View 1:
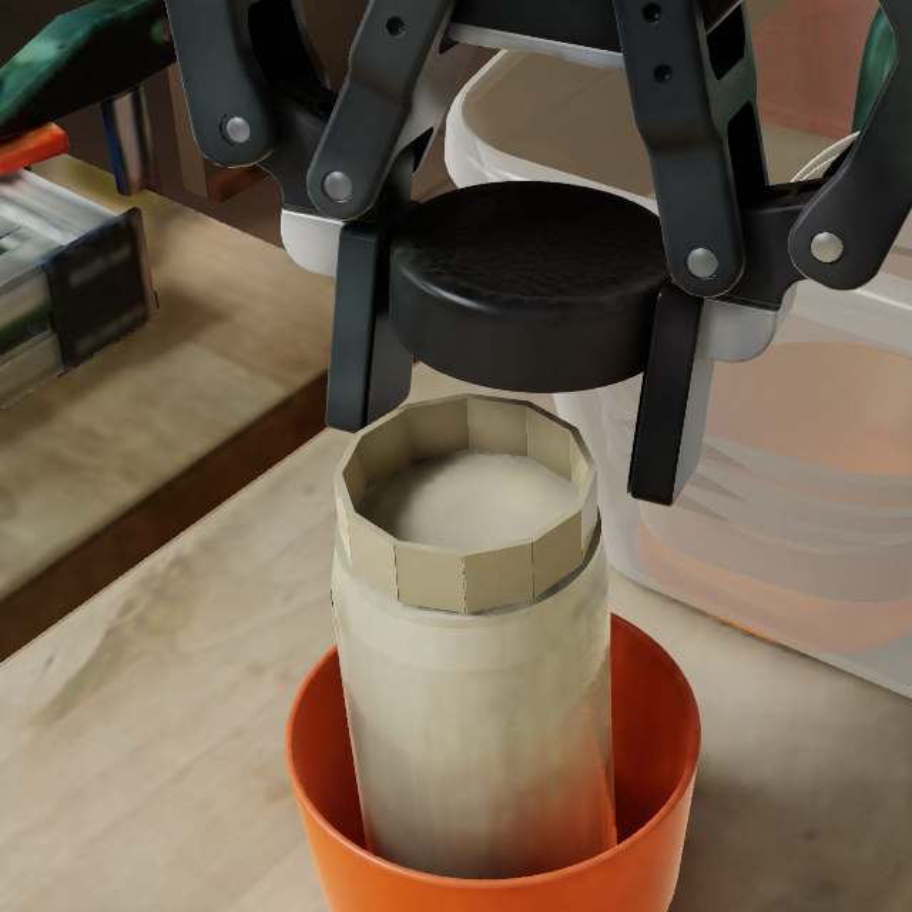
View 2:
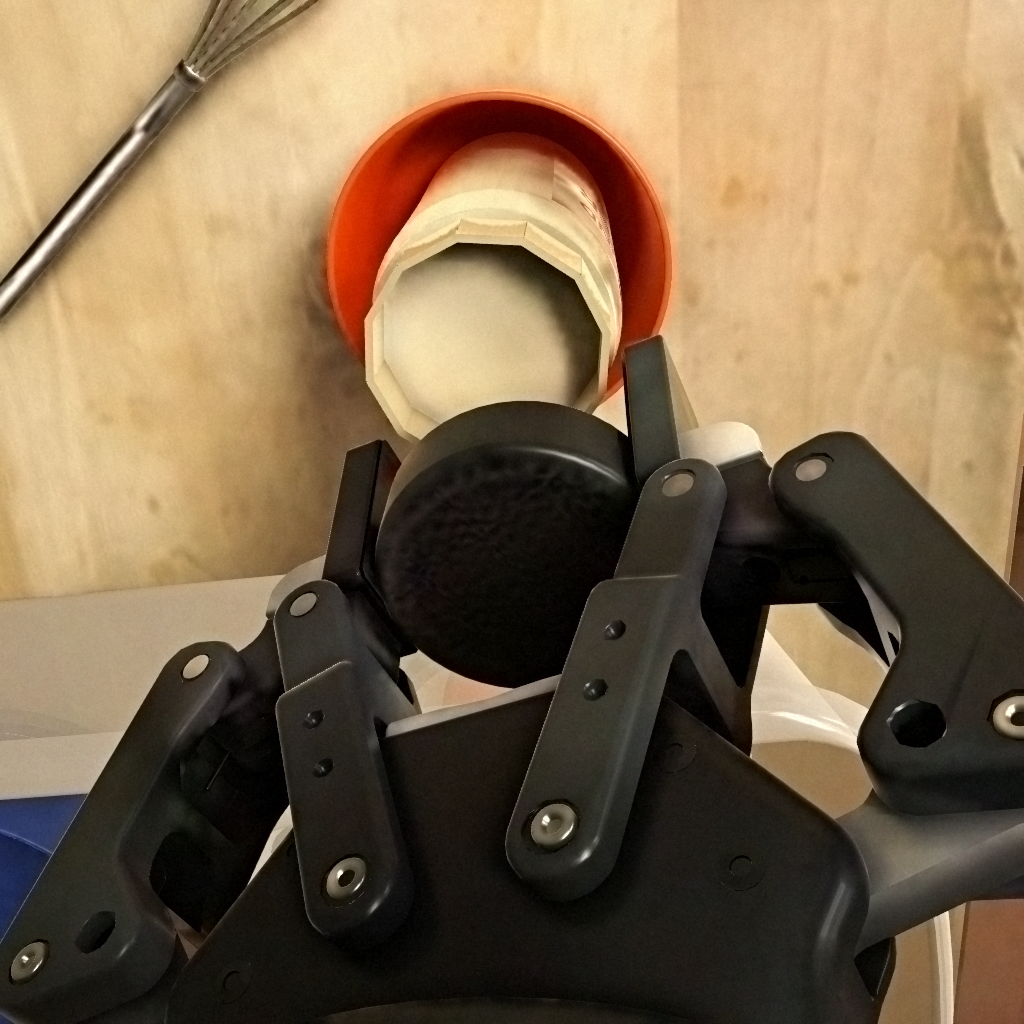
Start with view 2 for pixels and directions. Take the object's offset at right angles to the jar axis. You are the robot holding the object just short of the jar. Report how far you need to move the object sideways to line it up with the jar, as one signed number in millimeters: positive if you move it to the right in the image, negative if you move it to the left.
-11.5 mm
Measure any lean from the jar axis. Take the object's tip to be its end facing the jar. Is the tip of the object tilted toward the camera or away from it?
toward
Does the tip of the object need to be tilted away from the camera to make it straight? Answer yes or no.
yes
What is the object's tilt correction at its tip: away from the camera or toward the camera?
The tip needs 7° away from the camera.
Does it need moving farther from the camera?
No.
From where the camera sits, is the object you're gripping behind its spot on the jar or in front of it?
Behind
